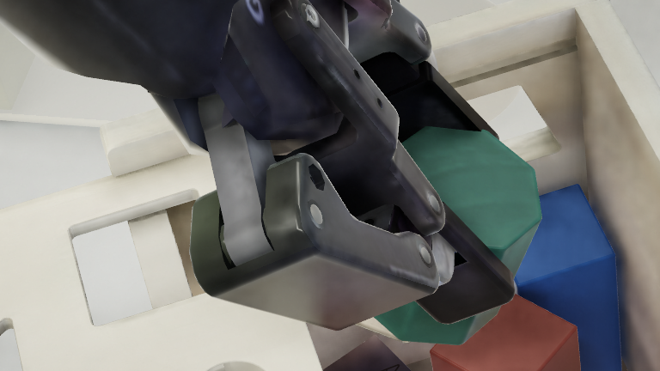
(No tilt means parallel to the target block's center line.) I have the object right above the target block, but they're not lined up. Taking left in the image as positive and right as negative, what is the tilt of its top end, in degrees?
-20°
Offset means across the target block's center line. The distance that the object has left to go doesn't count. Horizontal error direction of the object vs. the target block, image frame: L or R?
L
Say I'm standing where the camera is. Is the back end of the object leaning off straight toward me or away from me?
Toward
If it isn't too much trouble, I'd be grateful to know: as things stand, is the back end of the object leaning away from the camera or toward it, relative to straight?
Toward
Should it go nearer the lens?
No
